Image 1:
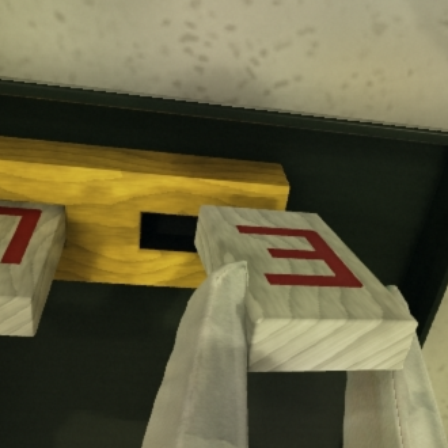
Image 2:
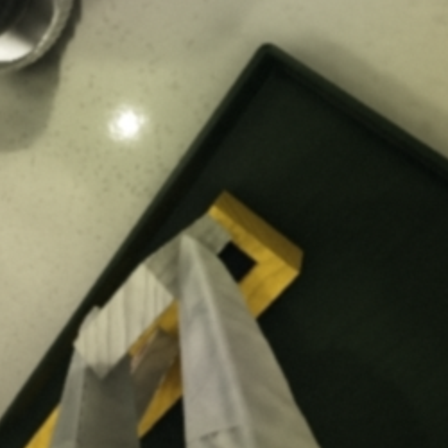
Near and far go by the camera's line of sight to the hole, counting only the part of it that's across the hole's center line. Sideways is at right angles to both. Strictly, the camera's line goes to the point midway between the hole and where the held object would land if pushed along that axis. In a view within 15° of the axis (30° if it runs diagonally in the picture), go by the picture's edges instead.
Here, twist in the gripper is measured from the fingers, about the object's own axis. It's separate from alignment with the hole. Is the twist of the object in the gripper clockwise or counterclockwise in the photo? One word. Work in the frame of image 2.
counterclockwise

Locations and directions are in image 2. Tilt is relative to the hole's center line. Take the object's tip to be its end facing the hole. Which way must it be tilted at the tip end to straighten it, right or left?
left

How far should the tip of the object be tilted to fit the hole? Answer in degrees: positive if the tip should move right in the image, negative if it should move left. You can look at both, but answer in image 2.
-5°

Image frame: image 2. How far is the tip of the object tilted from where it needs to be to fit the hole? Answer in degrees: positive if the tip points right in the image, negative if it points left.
+5°

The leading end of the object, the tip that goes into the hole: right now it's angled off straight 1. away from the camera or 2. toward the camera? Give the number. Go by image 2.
1

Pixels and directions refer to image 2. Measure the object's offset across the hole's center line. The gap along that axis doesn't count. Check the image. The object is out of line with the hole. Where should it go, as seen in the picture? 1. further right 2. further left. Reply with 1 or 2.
1

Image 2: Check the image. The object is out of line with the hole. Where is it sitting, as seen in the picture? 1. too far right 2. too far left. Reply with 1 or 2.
2

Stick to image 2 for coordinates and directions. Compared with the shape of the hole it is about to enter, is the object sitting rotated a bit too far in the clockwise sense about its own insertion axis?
Yes

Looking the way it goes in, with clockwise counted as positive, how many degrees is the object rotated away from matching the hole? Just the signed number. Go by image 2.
+3

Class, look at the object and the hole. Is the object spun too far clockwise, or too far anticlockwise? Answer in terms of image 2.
clockwise

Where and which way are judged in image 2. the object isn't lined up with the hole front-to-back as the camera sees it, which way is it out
forward, toward the camera

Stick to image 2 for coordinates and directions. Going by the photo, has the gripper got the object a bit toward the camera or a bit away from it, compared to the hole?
A bit toward the camera, 16.0 mm.

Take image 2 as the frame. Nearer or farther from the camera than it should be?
nearer
